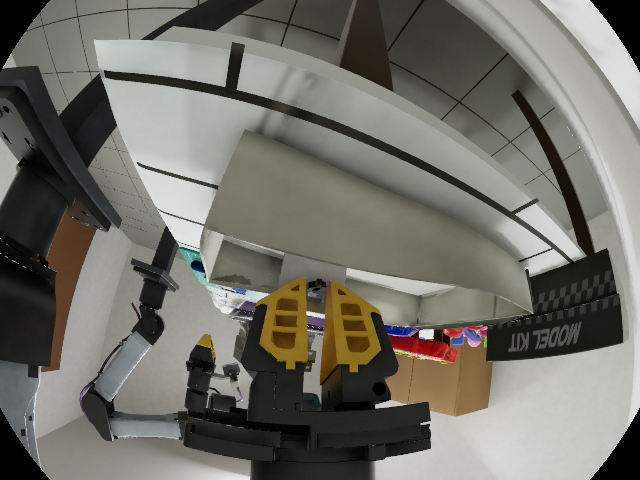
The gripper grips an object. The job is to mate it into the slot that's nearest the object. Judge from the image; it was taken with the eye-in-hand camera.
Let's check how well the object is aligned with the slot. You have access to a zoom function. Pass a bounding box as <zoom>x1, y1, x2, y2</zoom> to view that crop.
<zoom>260, 260, 360, 360</zoom>
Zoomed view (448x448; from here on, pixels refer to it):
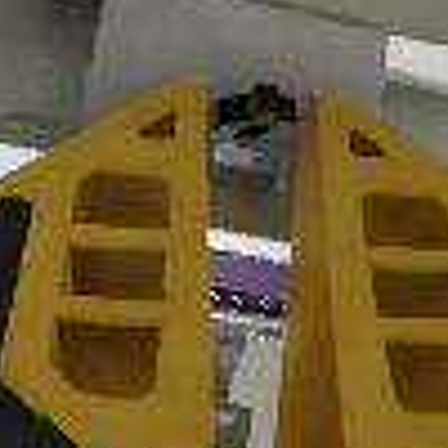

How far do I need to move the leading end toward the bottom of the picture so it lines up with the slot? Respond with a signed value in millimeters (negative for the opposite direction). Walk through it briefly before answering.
Leading end at [239, 135], slot at [252, 167]
Gap along the axis ≈ 8.8 mm
Pushed straight in, it lands at [230, 147]
Its miss has a component of 19.9 px toward the top of the picture
Scale that way ≈ 6.28 px/mm
Offset = 19.9 / 6.28 = 3.2 mm
Answer: 3.2

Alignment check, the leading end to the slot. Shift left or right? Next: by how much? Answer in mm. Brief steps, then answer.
Leading end at [239, 135], slot at [252, 167]
Gap along the axis ≈ 8.8 mm
Pushed straight in, it lands at [230, 147]
Its miss has a component of 21.7 px left
Scale that way ≈ 6.37 px/mm
Offset = 21.7 / 6.37 = 3.4 mm
Answer: right, 3.4 mm

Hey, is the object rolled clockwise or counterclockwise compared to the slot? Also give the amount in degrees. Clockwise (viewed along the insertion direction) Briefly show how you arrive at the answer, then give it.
Across its leading end, its midline runs from [228, 136] to [250, 135]
Matched to the slot, that would run from [228, 133] to [249, 138]
So it's rolled about 13° counterclockwise
Answer: counterclockwise, 13 degrees

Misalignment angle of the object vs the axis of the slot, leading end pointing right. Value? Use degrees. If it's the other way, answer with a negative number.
0

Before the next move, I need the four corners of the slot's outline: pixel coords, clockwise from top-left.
[216, 143], [293, 158], [288, 191], [210, 176]

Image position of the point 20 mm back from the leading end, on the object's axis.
[262, 104]

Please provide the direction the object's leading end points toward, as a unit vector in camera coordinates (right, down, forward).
[-0.18, 0.40, 0.90]

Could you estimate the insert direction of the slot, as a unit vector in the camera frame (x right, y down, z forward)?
[-0.17, 0.39, 0.90]

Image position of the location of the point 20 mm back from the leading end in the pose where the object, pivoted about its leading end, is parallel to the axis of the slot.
[261, 105]

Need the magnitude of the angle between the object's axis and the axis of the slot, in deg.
1 degree
